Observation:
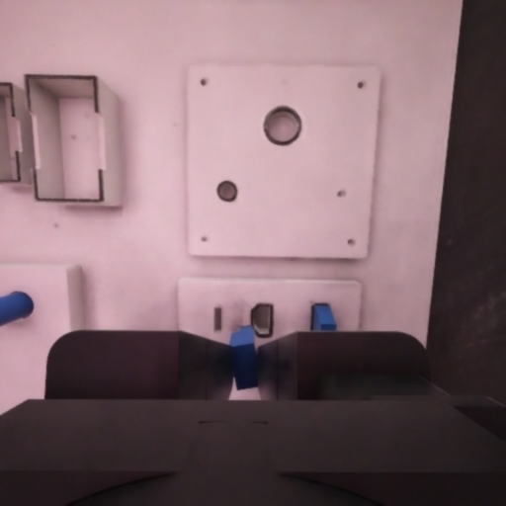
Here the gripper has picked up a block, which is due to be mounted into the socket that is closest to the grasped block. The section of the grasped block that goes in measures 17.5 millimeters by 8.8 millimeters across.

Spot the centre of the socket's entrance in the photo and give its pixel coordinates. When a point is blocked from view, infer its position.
(262, 320)

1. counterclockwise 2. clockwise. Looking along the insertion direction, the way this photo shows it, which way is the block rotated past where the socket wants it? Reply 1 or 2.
1

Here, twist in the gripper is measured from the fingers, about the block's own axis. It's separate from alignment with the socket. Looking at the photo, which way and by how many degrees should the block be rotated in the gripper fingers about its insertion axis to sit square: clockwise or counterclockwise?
clockwise, 11°

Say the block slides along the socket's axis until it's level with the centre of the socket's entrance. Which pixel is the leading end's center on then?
(248, 324)

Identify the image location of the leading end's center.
(247, 341)

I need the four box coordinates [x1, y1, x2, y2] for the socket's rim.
[254, 306, 269, 333]

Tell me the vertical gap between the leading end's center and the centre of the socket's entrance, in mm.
22

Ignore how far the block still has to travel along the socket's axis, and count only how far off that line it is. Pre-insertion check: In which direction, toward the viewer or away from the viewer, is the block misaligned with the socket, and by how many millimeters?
Away from the viewer, 3 mm

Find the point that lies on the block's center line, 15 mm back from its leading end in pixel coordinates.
(246, 355)

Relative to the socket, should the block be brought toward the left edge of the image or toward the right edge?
It should be brought toward the right edge.

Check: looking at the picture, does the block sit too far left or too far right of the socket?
Too far left

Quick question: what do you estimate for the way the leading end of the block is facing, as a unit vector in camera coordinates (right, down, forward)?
[0.00, -0.10, 1.00]

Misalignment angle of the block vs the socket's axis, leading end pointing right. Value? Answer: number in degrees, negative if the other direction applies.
0

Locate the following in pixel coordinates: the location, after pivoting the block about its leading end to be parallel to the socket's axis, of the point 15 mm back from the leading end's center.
(246, 355)

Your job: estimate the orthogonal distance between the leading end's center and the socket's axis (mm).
9
